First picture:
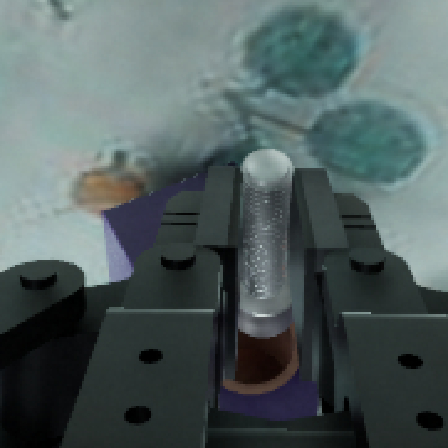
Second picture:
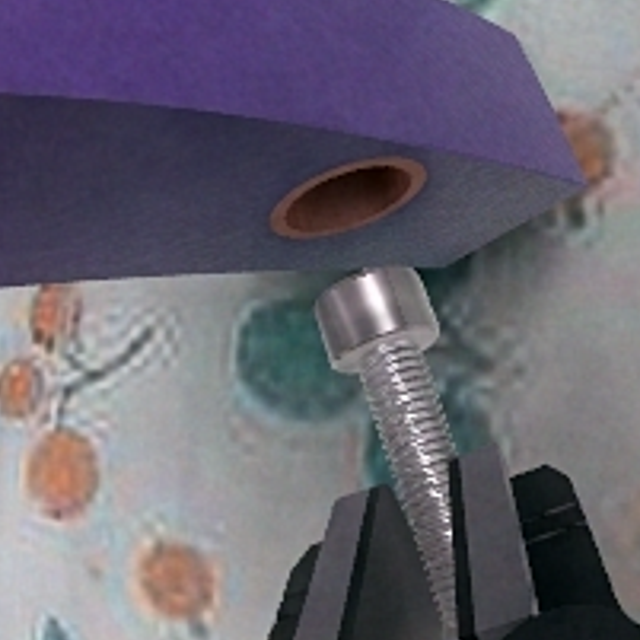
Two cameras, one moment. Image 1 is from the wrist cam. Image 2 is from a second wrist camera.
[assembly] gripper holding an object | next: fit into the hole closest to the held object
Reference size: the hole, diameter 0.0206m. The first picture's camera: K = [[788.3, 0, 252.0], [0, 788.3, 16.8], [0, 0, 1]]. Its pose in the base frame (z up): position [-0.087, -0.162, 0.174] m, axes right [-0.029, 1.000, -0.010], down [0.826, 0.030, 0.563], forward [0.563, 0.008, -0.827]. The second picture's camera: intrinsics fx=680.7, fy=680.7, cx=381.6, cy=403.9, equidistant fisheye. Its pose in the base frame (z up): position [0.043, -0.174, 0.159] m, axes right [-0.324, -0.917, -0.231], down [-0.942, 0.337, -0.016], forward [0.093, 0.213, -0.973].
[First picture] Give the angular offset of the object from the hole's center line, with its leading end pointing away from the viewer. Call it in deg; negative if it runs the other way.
7
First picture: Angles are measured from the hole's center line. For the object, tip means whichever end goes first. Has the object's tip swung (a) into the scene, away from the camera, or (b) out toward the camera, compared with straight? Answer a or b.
a
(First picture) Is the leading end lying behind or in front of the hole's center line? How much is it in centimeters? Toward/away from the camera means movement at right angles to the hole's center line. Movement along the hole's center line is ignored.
0.0 cm
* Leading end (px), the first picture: [262, 304]
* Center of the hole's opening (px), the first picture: [250, 343]
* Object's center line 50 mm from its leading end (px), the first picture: [267, 166]
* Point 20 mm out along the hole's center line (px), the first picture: [253, 290]
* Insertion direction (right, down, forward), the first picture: [-0.03, 0.83, 0.56]
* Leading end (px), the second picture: [365, 290]
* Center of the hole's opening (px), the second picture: [348, 200]
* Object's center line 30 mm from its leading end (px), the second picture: [430, 480]
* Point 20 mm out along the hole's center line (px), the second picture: [391, 318]
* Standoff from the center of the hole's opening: 1.4 cm
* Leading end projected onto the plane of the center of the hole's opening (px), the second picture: [336, 207]
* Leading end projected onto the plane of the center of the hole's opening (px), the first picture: [260, 342]
